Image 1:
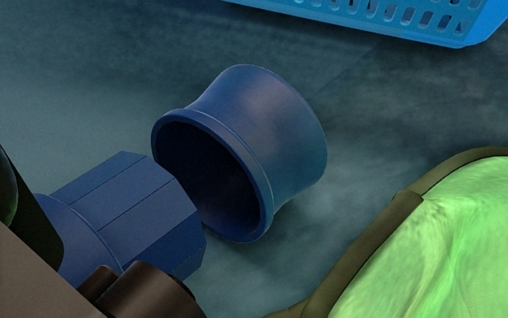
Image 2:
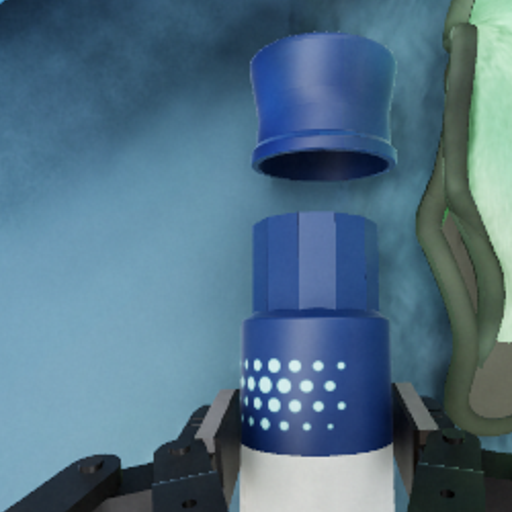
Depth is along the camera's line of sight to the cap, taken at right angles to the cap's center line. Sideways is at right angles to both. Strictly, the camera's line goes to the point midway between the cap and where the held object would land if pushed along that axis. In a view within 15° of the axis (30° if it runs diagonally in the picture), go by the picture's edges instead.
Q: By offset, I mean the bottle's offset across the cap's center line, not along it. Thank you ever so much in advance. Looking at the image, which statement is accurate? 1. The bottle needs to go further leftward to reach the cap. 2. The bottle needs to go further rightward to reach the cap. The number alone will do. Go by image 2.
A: 2
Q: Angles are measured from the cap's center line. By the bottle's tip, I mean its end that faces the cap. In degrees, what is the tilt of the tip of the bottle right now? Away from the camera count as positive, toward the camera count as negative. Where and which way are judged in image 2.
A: +8°
